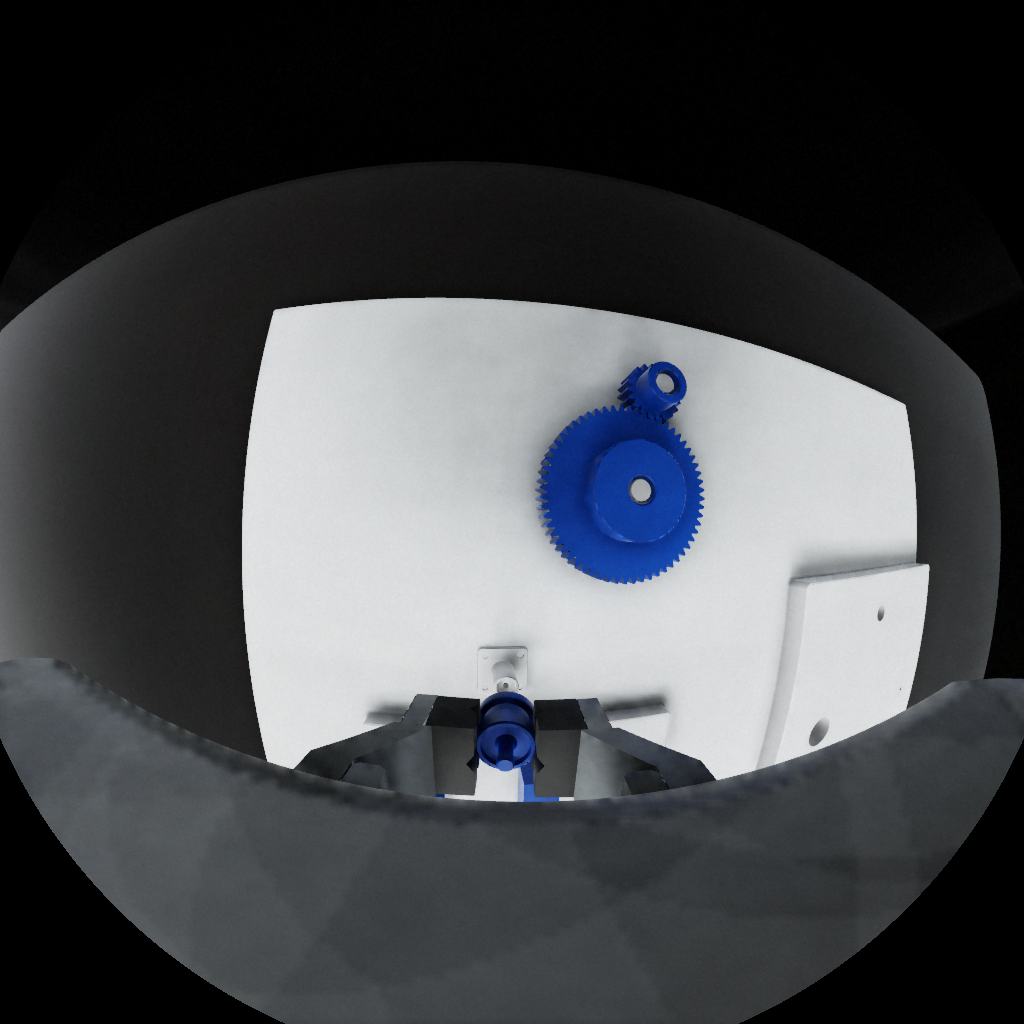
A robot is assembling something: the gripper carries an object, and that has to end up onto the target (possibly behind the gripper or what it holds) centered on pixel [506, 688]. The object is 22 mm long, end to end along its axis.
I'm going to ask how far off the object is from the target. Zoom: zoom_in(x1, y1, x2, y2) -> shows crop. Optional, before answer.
zoom_in(410, 630, 580, 800)
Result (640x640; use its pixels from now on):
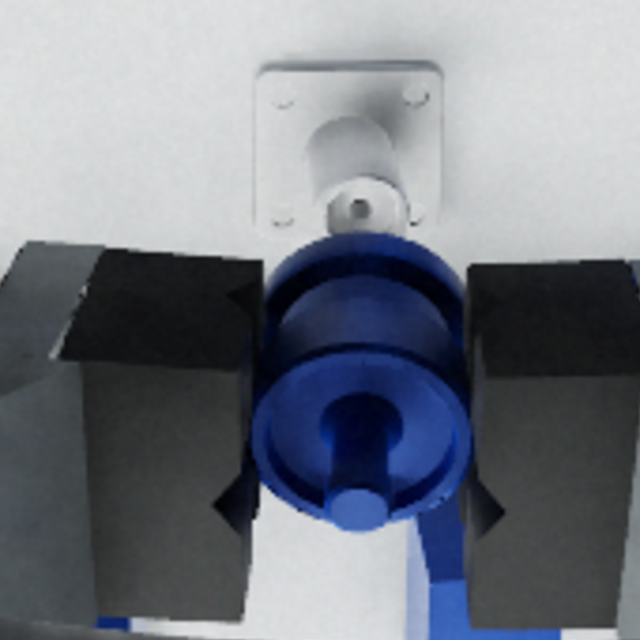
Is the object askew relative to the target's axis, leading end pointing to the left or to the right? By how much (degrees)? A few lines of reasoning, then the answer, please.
Leading end at (364, 323)
20 mm back along its center line: (359, 489)
If it were straight, that would be at (396, 484)
The difference has a component of 37.7 px to the left
At about 18.54 px/mm, that's 37.7 / 18.54 = 2.0 mm
Its tail end leans asin(2.0 / 20) = 6° that way, so its leading end points to the right
Final answer: 6° right
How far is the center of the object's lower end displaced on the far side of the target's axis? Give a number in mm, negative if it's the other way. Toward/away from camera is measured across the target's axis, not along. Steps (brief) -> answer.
Leading end at (364, 323), target at (362, 219)
Gap along the axis ≈ 26.4 mm
Pushed straight on, it lands at (336, 180)
Its miss has a component of 43.0 px nearer to the camera
Scale that way ≈ 10.66 px/mm
Offset = 43.0 / 10.66 = 4.0 mm
Final answer: -4.0
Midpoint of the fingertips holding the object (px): (363, 346)
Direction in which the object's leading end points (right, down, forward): [0.00, 0.03, 1.00]
